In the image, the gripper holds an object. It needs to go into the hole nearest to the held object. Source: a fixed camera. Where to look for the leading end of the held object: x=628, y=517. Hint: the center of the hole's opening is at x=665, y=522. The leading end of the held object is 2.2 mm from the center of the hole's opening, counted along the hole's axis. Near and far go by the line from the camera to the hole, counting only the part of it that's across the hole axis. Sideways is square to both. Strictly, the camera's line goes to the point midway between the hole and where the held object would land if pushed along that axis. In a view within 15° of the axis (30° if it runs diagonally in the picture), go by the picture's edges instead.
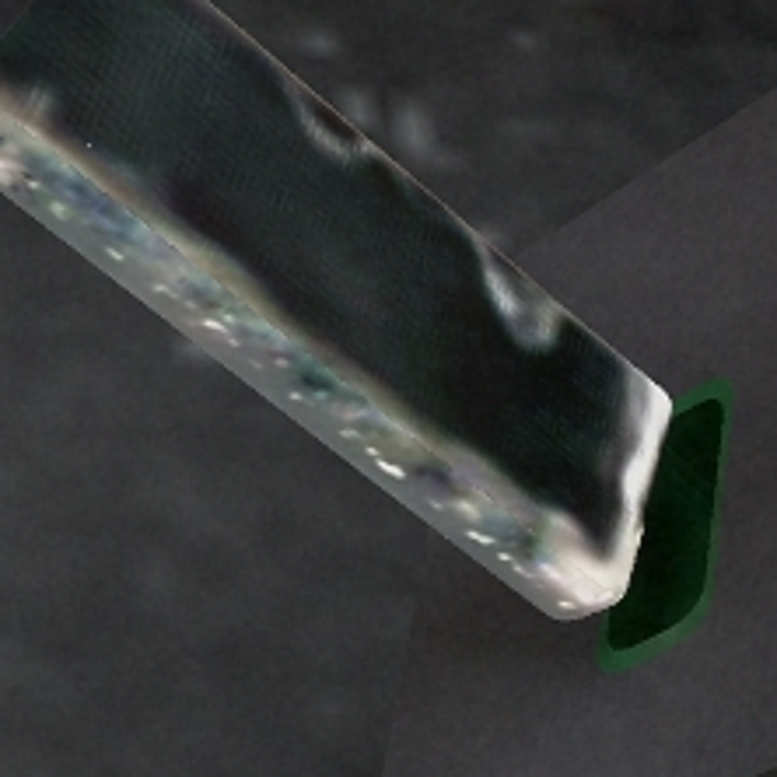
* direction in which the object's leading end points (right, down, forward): [0.74, 0.48, 0.46]
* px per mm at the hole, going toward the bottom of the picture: 12.8
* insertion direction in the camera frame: [0.73, 0.48, 0.48]
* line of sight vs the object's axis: 60°
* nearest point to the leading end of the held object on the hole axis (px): x=647, y=507
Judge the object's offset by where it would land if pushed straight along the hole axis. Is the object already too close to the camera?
No
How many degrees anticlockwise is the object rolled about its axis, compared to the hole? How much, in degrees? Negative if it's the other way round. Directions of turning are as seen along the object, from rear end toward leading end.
-8
